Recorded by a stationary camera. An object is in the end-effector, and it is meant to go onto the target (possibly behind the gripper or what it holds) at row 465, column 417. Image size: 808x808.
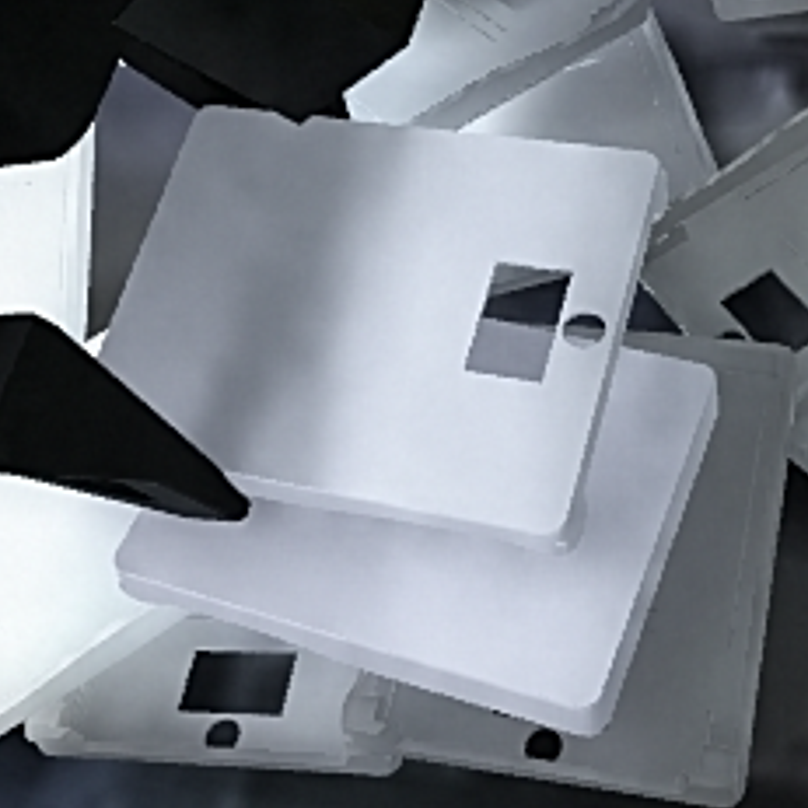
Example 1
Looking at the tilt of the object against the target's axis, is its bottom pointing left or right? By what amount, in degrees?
8.5 deg right
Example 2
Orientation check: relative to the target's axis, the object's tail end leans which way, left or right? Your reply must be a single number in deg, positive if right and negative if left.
-8.5
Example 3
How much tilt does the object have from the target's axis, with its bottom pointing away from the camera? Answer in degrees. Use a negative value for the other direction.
10.0
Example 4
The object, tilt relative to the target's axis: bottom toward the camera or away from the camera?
away
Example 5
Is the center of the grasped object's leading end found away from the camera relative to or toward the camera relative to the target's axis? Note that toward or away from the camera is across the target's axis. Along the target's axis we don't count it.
away
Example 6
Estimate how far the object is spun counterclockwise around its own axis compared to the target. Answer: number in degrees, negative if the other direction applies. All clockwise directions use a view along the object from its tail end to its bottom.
3.3
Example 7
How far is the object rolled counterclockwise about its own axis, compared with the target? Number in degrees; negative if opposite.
3.3
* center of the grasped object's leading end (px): (378, 324)
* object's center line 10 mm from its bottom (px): (361, 296)
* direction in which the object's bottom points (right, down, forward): [0.24, 0.48, 0.84]
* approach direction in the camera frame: [0.15, 0.66, 0.74]
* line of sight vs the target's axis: 35.8 deg
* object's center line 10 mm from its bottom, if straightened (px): (367, 285)
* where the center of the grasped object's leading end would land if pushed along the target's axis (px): (397, 385)
